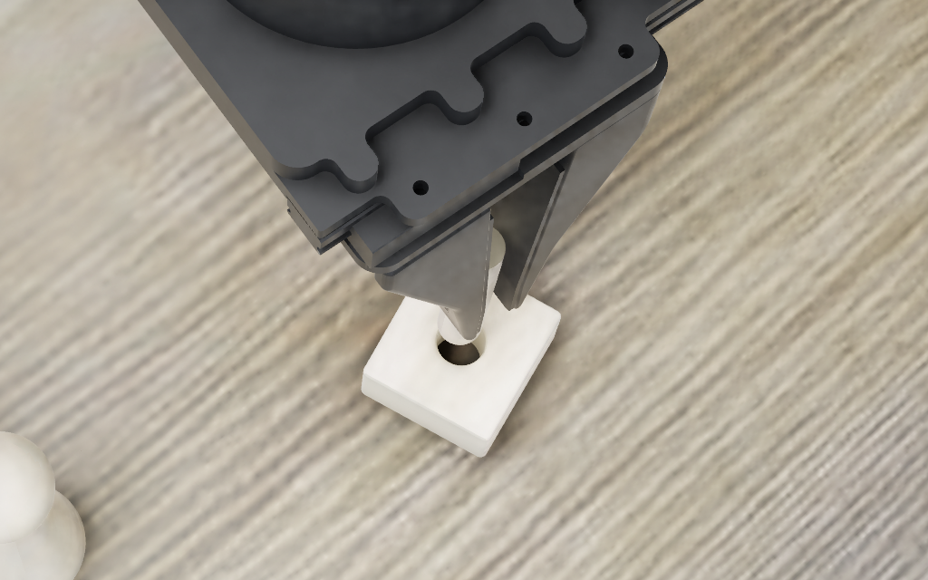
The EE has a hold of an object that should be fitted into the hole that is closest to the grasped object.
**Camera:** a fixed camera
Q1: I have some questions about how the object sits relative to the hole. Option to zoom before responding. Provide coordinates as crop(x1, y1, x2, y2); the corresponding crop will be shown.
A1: crop(380, 230, 520, 370)
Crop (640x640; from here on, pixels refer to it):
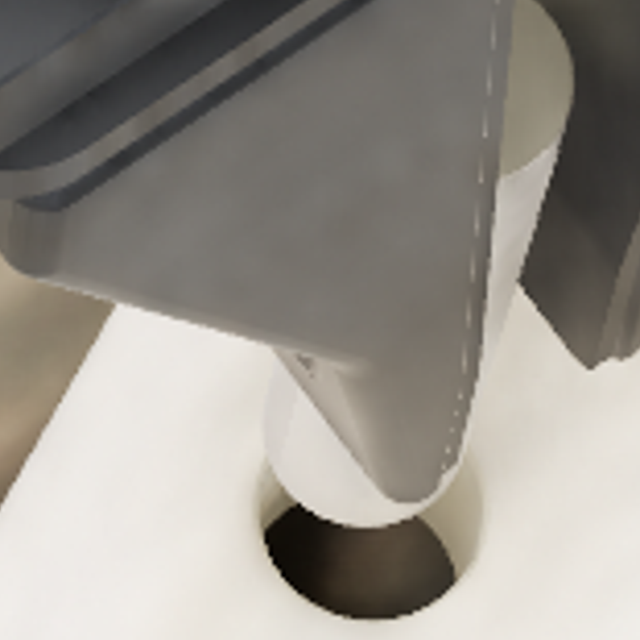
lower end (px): [363, 431]
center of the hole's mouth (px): [372, 506]
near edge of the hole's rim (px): [346, 615]
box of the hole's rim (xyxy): [259, 397, 485, 617]
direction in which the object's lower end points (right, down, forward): [-0.07, 0.30, 0.95]
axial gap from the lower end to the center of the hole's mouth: 3 mm
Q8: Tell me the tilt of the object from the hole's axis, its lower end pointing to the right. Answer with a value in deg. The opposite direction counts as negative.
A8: 0
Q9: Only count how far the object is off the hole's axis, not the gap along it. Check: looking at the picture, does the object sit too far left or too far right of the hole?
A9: Too far left
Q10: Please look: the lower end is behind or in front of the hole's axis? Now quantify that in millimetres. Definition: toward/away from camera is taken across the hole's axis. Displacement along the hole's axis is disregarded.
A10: behind, 2 mm
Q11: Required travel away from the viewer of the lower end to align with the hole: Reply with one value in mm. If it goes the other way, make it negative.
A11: -2
